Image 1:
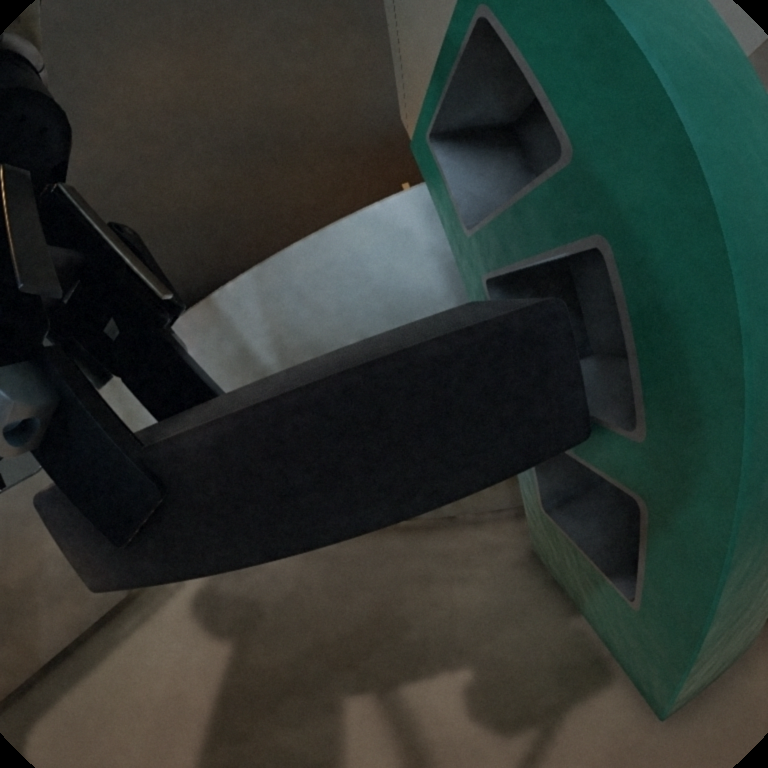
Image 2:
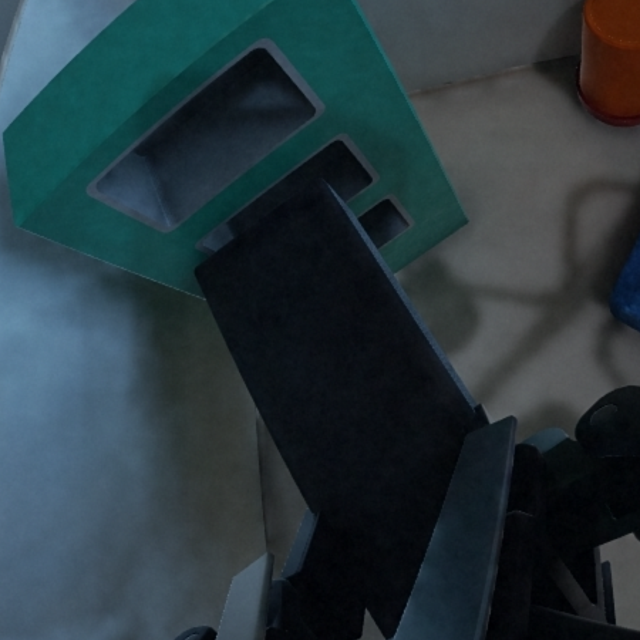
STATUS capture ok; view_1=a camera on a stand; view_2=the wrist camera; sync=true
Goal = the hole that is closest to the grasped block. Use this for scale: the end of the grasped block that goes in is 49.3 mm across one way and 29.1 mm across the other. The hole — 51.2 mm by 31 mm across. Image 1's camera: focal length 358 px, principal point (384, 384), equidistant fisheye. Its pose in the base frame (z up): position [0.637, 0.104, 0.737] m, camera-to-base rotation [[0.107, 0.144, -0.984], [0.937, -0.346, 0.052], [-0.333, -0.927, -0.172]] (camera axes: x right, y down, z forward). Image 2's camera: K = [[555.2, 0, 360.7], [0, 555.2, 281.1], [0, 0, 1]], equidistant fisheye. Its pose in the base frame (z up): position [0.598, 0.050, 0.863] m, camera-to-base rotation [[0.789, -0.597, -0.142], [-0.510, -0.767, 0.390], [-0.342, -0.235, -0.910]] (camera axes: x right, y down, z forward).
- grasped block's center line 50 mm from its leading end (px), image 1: (330, 429)
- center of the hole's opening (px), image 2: (290, 210)
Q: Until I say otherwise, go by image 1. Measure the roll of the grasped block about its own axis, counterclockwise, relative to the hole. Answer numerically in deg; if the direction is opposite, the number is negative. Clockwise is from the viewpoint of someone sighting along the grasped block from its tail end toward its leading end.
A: -2
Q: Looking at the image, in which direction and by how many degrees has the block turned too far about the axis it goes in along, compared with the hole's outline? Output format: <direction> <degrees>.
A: clockwise 2
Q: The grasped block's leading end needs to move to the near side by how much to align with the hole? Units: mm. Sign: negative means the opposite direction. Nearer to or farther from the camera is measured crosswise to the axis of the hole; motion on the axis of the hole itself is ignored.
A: 11.3
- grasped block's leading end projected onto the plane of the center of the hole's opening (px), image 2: (271, 234)
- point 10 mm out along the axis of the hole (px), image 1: (506, 351)
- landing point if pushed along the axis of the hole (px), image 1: (530, 353)
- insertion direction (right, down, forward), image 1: [0.94, -0.34, 0.01]
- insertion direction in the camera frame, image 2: [-0.48, -0.79, 0.38]
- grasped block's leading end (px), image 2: (272, 236)
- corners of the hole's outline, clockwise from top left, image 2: (199, 243), (339, 137), (374, 181), (252, 270)
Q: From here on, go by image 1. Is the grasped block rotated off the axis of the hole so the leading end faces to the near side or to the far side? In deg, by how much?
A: 0 degrees
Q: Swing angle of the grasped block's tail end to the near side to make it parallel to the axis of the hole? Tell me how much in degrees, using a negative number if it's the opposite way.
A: 0
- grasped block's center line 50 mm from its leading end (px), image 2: (347, 370)
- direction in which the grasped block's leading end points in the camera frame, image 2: [-0.49, -0.79, 0.38]
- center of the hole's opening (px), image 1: (546, 336)
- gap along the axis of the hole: 0.6 mm
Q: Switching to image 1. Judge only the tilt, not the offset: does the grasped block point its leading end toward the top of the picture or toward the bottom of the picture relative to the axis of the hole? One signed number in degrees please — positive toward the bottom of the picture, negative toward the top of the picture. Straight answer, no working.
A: -1
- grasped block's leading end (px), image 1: (527, 354)
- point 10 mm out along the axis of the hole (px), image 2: (304, 234)
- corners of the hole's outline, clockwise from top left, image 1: (484, 279), (599, 242), (637, 435), (515, 384)
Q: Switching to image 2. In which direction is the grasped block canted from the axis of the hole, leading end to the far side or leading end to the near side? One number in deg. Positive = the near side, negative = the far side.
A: 0
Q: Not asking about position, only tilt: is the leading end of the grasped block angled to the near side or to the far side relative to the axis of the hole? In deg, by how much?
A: 0 degrees
